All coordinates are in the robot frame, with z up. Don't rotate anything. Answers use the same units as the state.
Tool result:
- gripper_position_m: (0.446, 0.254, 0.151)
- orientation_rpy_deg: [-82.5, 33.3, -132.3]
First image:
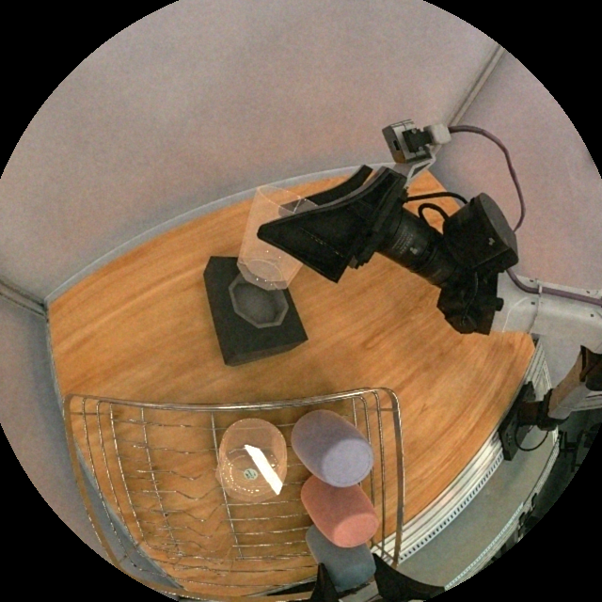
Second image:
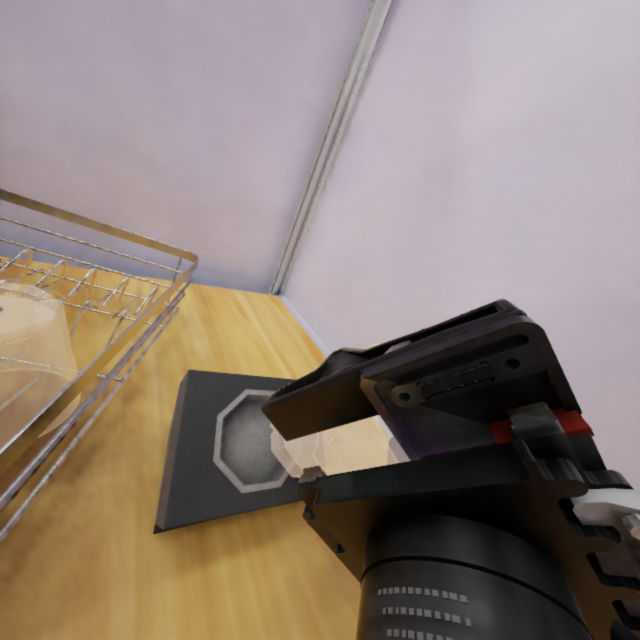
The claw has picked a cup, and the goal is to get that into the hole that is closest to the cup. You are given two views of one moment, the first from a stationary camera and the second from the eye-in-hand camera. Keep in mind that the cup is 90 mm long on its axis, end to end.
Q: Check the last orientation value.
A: [-82.5, 33.3, -132.3]
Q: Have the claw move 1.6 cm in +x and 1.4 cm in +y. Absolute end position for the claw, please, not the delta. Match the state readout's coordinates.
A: (0.462, 0.268, 0.151)
